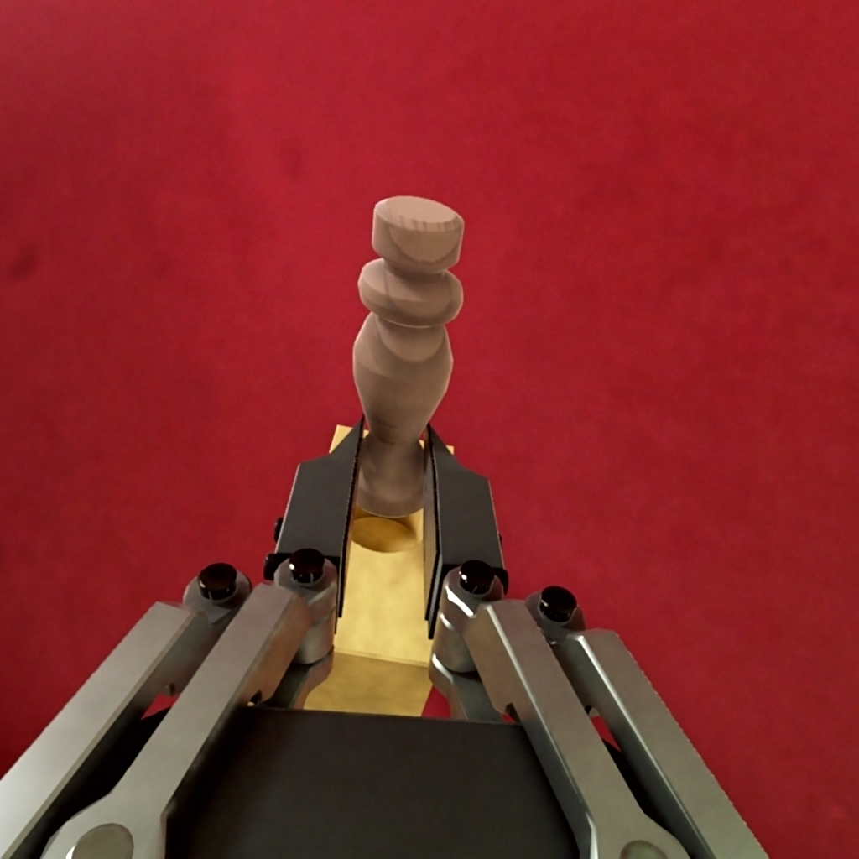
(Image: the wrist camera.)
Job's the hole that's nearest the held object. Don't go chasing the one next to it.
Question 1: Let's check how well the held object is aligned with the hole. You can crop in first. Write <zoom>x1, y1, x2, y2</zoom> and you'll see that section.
<zoom>60, 230, 580, 750</zoom>
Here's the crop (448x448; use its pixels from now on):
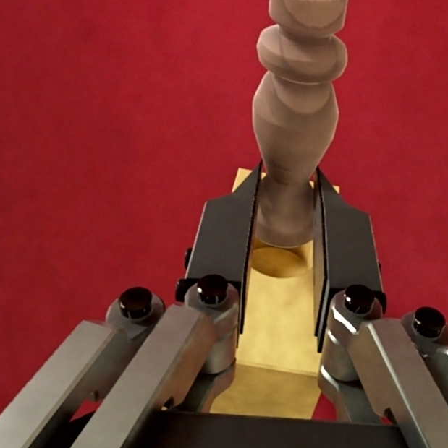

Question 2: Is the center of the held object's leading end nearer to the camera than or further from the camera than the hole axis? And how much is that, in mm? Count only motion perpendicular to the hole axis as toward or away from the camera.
3 mm nearer

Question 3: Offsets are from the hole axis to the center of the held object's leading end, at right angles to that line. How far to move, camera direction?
3 mm away from the camera.
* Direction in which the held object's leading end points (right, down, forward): [-0.17, 0.76, 0.63]
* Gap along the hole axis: 15 mm
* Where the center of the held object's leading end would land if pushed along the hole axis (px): (276, 256)
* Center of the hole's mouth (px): (278, 249)
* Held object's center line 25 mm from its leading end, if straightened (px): (293, 166)

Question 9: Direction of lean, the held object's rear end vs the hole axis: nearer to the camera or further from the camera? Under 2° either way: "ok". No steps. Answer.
ok

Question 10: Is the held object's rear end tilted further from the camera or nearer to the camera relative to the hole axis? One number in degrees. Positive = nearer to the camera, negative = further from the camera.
-1
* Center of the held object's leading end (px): (282, 225)
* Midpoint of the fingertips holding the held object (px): (288, 165)
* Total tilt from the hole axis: 1°
